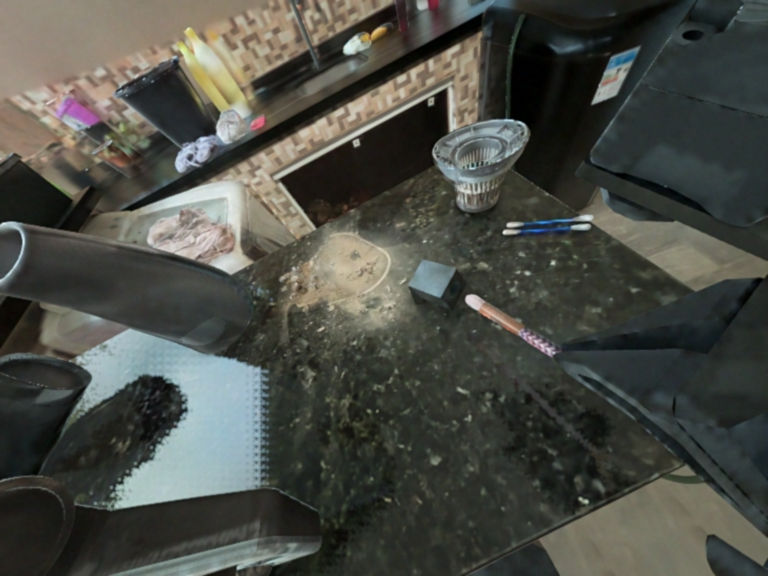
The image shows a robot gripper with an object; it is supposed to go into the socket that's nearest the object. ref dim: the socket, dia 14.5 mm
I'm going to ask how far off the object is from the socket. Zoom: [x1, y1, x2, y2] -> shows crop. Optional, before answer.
[420, 250, 520, 350]
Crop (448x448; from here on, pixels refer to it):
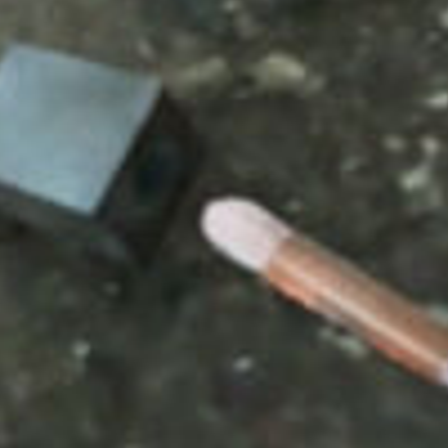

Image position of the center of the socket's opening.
(155, 178)

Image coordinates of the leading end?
(209, 211)

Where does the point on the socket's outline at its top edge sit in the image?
(169, 141)

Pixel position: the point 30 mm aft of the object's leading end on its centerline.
(358, 302)

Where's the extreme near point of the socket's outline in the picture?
(136, 172)

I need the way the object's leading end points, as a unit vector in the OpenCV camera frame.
[-0.55, -0.46, 0.70]

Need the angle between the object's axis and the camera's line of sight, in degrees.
63 deg

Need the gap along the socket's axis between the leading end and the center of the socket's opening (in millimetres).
13 mm

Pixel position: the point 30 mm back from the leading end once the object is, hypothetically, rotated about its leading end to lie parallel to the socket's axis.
(377, 268)

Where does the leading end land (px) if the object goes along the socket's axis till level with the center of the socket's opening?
(147, 189)

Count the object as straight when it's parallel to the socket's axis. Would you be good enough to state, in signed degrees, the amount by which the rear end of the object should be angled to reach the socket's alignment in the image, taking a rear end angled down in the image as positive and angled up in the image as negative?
-12°

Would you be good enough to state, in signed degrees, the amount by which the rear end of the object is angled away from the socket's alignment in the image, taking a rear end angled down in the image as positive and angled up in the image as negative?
+12°

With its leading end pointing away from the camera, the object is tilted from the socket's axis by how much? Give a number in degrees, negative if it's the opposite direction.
2

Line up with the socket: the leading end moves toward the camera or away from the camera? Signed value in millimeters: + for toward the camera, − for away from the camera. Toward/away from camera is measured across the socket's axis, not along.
-1

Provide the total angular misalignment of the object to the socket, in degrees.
12 deg
